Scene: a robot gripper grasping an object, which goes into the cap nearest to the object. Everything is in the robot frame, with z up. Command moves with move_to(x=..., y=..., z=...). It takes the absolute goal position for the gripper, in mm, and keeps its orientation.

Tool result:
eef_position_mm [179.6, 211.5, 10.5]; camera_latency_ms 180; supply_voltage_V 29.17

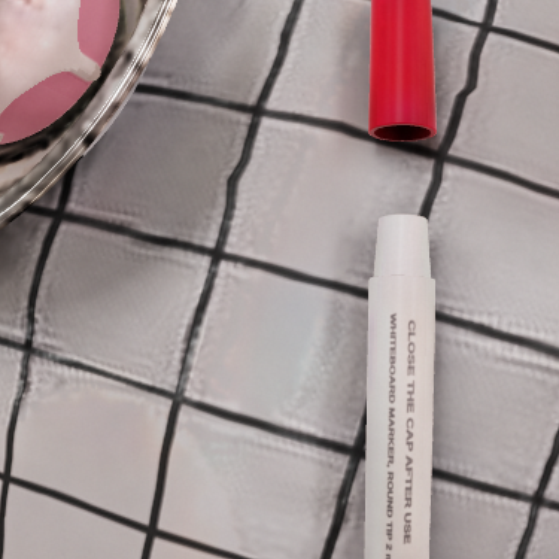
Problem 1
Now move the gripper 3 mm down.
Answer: move_to(x=179.6, y=211.5, z=7.5)
